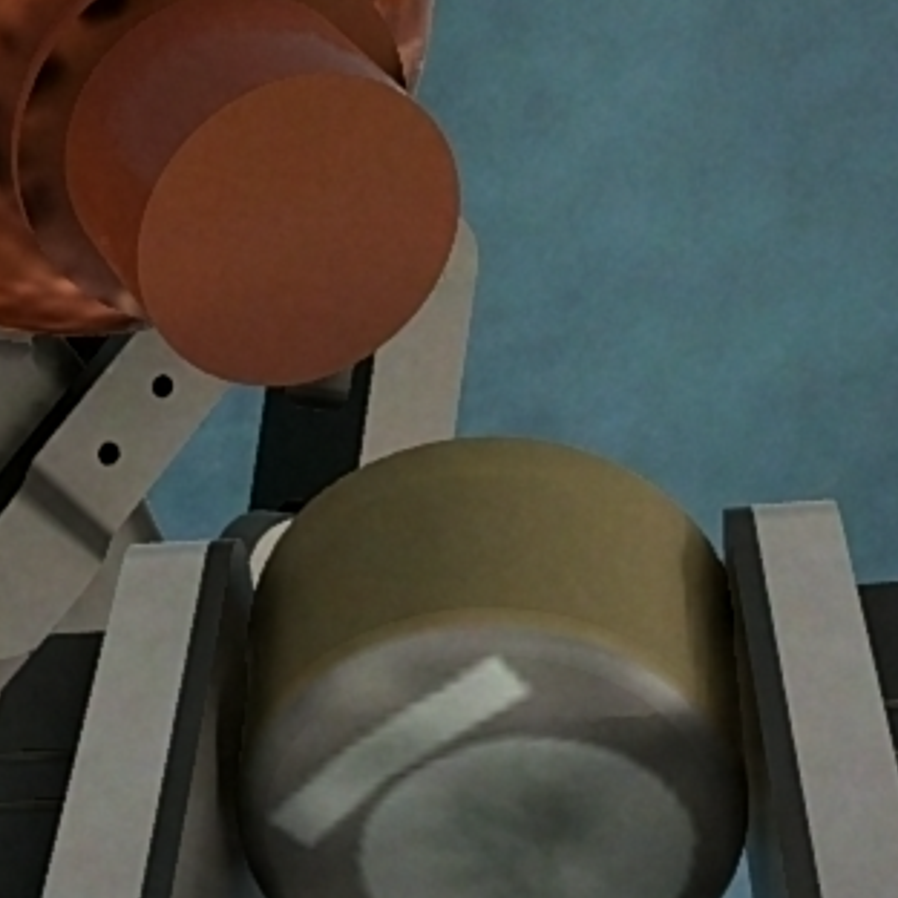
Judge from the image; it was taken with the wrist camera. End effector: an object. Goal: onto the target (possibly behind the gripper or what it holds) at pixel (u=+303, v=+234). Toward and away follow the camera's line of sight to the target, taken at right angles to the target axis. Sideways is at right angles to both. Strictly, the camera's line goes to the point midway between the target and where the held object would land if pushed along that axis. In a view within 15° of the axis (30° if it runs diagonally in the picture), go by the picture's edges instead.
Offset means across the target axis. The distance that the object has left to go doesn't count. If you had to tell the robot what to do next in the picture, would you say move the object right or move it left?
I'd say move it right.
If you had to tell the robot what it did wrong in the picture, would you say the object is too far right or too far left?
I'd say it's too far left.
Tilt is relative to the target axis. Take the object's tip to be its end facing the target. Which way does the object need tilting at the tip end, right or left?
Left
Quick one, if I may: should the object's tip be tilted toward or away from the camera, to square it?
Toward
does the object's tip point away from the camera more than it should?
yes
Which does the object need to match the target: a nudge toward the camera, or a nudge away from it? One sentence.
It needs a nudge toward the camera.
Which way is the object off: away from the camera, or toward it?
away
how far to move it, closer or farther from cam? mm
closer, 9.3 mm
